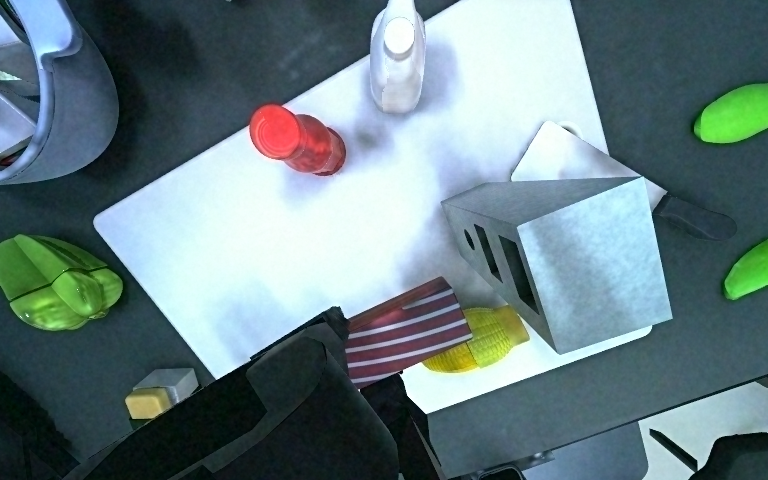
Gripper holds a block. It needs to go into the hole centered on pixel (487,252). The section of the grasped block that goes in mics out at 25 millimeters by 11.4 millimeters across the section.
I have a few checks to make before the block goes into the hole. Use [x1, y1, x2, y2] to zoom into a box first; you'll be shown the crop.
[270, 170, 560, 460]
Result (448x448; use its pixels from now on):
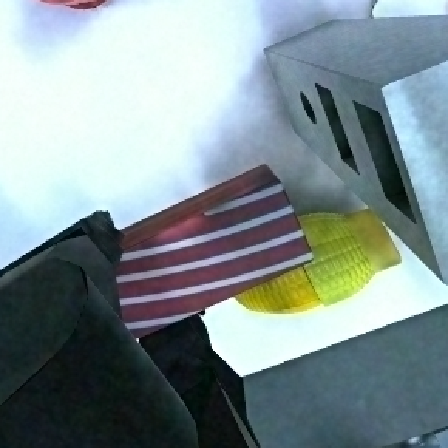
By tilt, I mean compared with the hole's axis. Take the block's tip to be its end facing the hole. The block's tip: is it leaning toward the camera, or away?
away
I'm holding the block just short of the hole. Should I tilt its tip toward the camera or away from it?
Toward the camera.
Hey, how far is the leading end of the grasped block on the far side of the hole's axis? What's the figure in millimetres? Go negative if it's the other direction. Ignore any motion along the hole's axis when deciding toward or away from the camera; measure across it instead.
-6.3
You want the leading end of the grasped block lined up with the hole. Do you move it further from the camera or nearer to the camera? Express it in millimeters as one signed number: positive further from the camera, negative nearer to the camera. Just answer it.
6.3
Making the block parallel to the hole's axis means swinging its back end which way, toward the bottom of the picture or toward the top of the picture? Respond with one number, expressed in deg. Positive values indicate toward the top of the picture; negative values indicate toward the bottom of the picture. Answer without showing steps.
3.8
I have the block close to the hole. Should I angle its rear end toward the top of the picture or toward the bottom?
Top
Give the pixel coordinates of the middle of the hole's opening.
[336, 127]
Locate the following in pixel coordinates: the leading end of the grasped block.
[290, 209]
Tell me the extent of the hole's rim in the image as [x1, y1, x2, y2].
[314, 82, 360, 176]
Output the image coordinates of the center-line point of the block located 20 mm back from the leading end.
[221, 241]
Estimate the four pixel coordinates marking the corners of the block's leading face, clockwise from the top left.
[266, 161], [280, 178], [316, 260], [299, 236]
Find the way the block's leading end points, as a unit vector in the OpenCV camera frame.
[0.90, -0.43, -0.05]
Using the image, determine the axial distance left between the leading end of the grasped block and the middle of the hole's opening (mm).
21.1
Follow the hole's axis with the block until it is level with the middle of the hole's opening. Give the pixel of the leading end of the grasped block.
[370, 180]
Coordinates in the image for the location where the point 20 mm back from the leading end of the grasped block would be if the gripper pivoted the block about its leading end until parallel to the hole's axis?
[219, 235]
